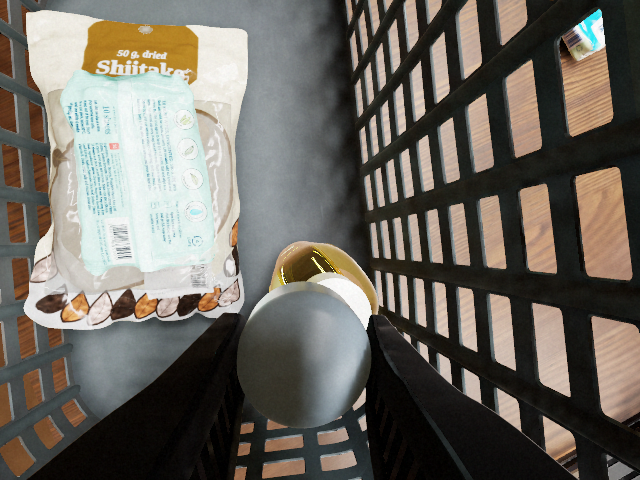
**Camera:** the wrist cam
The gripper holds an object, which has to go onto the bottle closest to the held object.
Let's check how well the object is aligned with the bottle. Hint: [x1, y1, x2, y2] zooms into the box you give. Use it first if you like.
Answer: [150, 240, 380, 470]
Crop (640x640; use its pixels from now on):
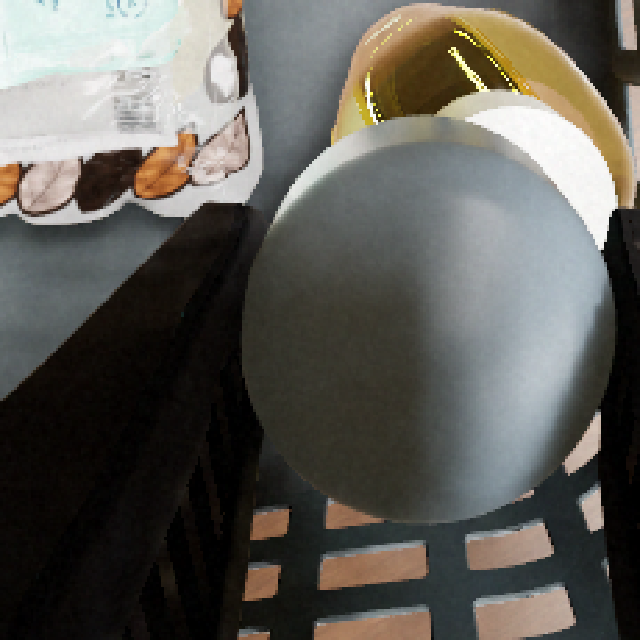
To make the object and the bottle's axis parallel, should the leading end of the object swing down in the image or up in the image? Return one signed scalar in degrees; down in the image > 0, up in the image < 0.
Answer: 0
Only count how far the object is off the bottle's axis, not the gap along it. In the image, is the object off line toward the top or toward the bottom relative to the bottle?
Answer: Toward the bottom
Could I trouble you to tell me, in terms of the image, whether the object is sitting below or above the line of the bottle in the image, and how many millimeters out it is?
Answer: Below, 1.8 mm
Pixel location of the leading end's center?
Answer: (424, 272)
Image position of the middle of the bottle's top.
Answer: (514, 212)
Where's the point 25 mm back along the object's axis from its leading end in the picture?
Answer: (432, 350)
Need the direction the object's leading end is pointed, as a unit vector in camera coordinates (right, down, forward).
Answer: [-0.08, 0.02, 1.00]
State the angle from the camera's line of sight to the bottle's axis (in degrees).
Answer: 13°
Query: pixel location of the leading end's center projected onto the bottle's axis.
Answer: (538, 254)
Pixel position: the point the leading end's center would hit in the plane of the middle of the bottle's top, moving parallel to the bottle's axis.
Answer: (420, 226)
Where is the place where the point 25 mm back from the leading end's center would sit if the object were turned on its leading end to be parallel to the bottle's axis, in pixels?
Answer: (431, 352)
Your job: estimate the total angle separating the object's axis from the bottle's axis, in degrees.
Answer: 0°
